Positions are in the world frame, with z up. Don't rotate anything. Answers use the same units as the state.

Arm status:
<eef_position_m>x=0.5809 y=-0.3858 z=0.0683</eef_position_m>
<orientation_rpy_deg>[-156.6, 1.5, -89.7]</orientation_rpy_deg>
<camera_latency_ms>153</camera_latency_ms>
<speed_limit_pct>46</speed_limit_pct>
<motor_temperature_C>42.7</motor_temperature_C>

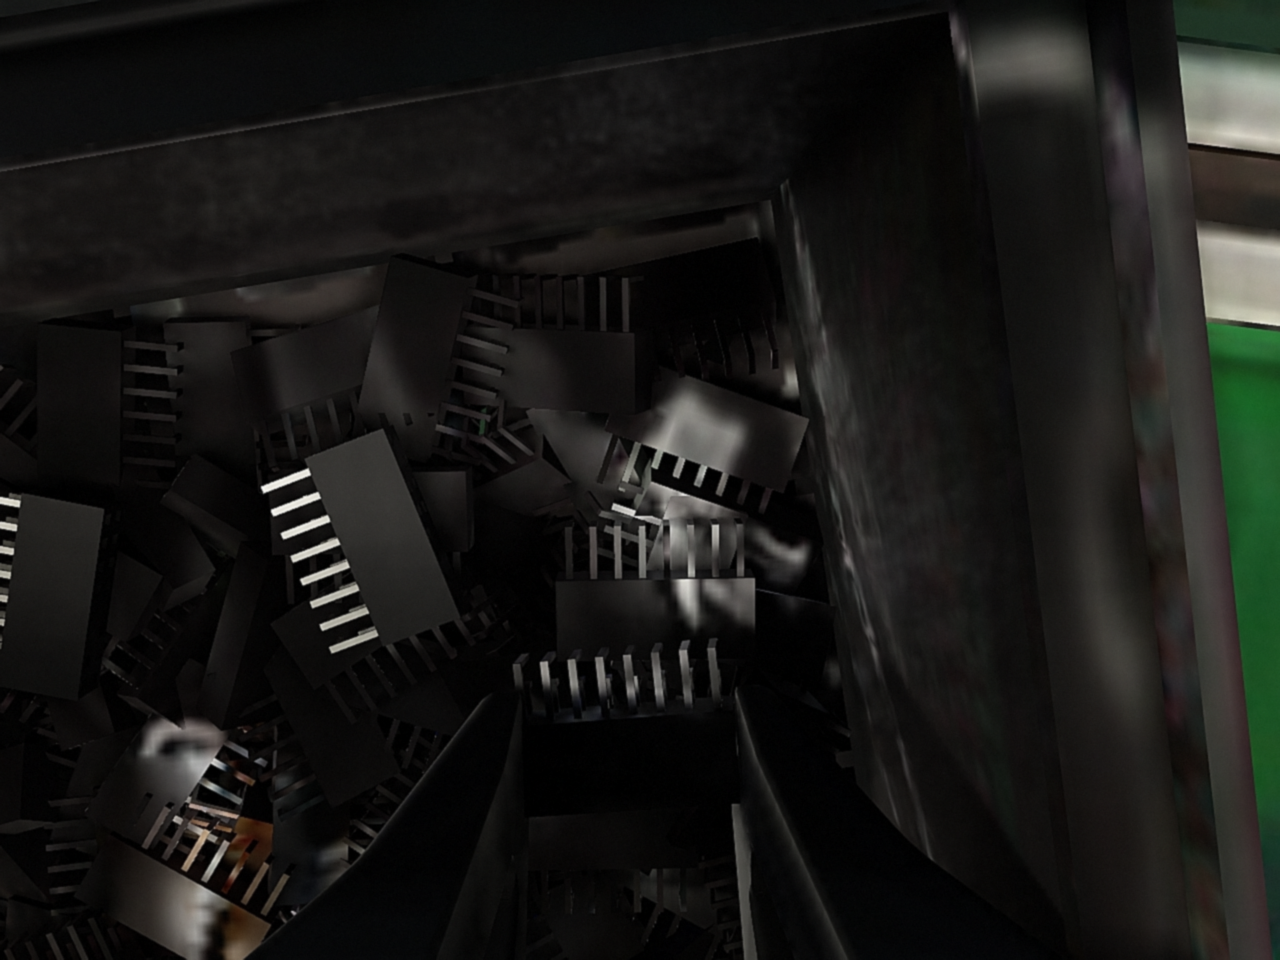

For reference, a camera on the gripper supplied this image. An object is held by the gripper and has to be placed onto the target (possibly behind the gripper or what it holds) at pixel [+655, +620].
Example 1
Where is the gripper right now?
x=0.5809 y=-0.3858 z=0.0683
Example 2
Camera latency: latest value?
153 ms
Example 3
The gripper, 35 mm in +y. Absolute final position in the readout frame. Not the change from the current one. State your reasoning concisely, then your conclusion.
Now at x=0.5809 y=-0.3858 z=0.0683
Move by x=0.0000 y=0.0350 z=0.0000
x: 0.5809 + 0.0000 = 0.5809
y: -0.3858 + 0.0350 = -0.3508
z: 0.0683 + 0.0000 = 0.0683
Final answer: x=0.5809 y=-0.3508 z=0.0683
